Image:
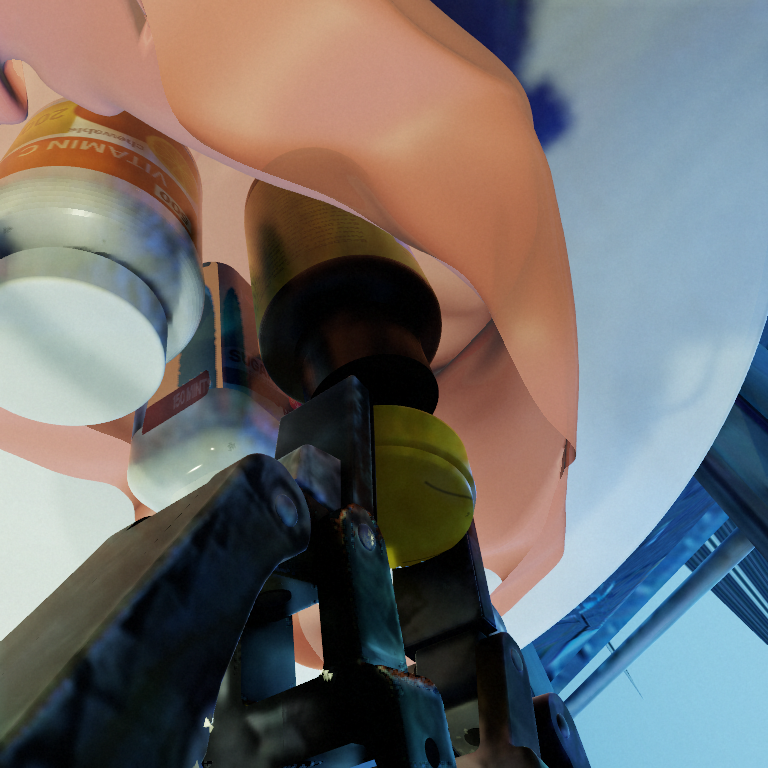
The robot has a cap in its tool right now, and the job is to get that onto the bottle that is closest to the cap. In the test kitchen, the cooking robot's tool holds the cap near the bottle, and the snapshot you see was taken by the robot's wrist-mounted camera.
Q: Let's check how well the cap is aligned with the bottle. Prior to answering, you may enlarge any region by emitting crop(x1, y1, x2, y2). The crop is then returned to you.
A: crop(240, 260, 550, 570)
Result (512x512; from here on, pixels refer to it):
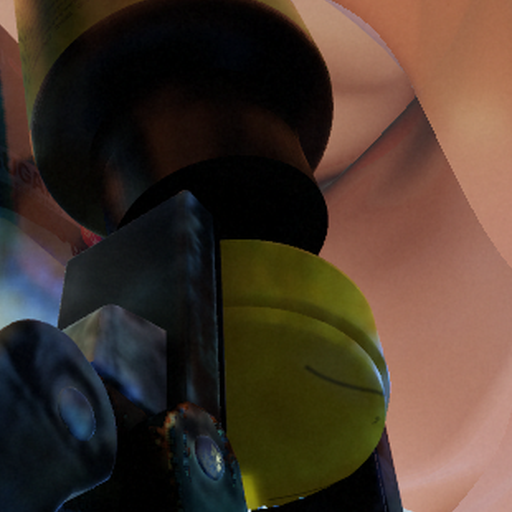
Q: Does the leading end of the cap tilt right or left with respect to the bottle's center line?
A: Right
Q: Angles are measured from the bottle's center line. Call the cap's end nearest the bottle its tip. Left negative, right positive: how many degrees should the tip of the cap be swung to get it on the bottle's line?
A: -11°
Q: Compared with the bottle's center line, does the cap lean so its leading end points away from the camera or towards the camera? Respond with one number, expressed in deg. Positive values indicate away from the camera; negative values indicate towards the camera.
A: 6
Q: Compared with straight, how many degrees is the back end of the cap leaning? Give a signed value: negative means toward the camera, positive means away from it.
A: -6°
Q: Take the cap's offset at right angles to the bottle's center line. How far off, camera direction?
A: 12 mm too far from the camera.
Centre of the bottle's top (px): (222, 242)
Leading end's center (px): (237, 345)
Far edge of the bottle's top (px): (243, 311)
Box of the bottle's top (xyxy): [112, 154, 327, 319]
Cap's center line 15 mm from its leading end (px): (240, 428)
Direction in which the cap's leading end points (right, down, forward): [-0.03, -0.62, 0.79]
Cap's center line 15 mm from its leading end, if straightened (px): (263, 430)
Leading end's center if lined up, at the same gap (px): (237, 287)
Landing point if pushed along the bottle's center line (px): (223, 299)
